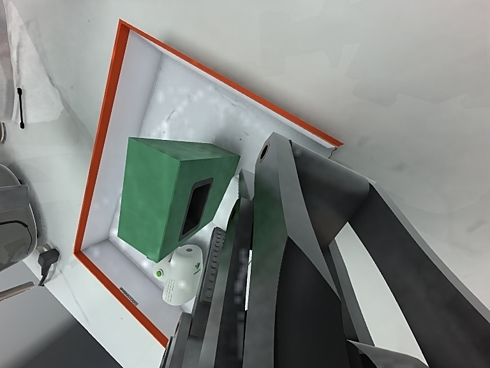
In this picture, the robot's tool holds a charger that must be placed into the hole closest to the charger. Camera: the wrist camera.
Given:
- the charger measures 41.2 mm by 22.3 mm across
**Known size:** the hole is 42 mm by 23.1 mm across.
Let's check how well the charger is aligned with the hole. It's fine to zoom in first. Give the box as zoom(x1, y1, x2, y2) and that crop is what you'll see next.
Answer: zoom(90, 90, 270, 270)
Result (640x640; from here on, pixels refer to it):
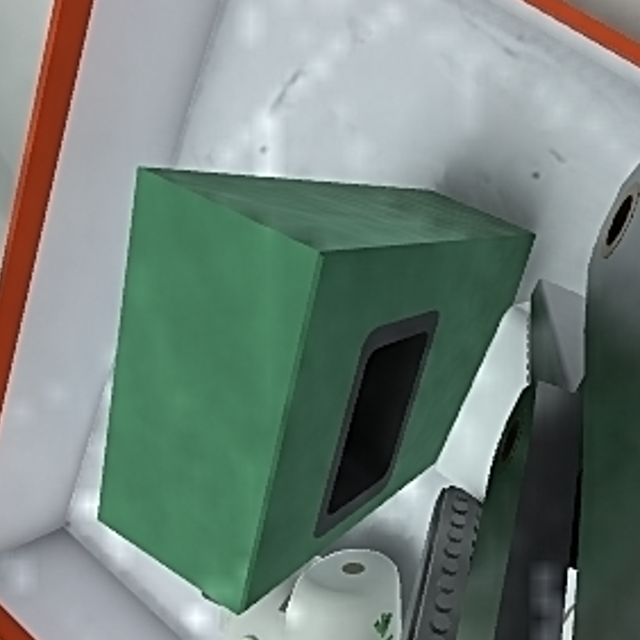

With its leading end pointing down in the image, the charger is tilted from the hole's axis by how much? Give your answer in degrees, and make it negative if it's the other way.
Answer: -6

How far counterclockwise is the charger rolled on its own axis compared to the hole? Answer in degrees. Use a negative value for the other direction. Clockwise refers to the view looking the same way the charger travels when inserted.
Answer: -1

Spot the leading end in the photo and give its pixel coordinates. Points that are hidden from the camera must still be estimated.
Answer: [490, 380]

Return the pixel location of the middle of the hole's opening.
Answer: [379, 421]

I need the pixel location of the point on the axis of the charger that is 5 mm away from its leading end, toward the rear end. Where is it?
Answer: [509, 392]

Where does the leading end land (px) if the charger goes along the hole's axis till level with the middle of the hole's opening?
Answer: [415, 343]

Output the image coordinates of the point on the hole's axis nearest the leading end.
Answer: [453, 460]

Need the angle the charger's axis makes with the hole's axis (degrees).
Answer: 6°
